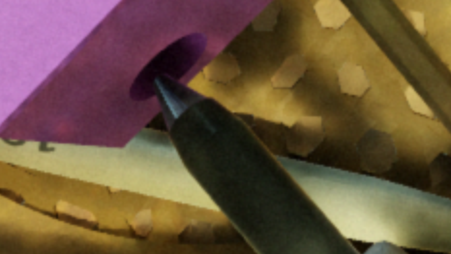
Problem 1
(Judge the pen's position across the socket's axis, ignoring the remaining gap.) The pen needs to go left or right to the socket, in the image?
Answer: Right
